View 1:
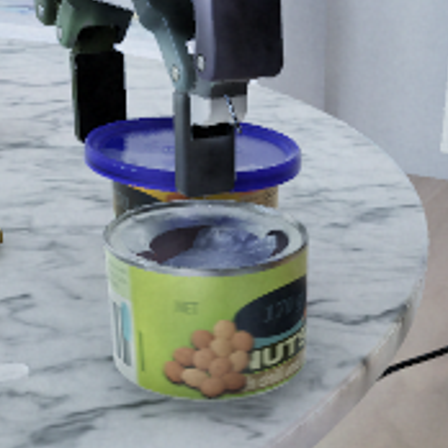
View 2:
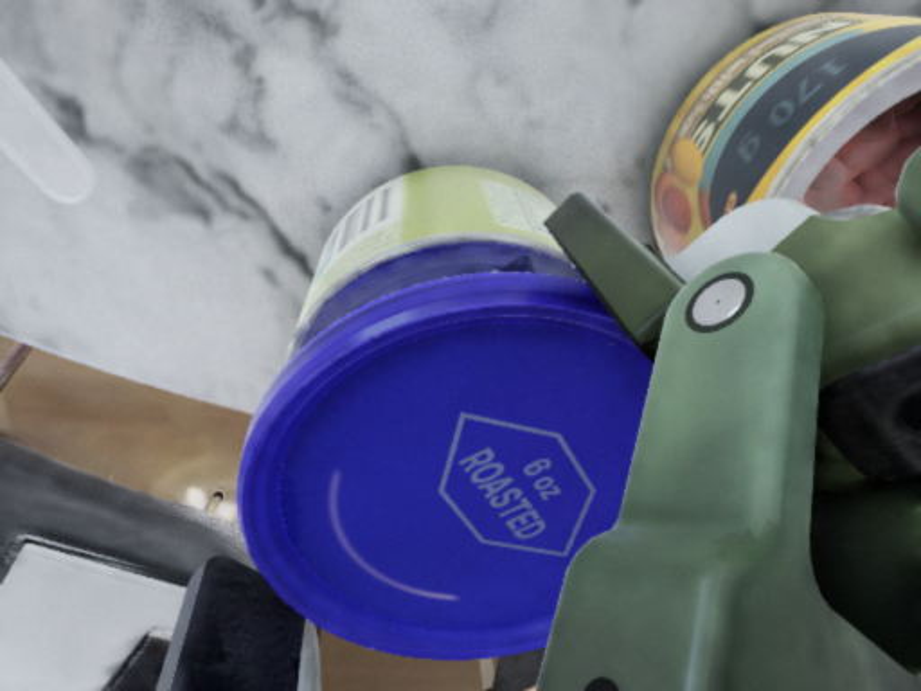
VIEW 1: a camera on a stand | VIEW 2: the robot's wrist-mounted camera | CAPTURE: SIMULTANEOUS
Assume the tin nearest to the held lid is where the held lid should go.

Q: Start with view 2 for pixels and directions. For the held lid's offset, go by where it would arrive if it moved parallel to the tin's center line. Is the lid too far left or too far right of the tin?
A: right

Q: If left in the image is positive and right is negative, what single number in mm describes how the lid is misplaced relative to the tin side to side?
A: -1.1 mm

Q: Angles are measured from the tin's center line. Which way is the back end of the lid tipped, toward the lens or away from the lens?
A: Away from the lens

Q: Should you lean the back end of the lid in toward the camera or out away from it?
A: toward

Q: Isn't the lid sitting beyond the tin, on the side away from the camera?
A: No

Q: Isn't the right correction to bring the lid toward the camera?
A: No
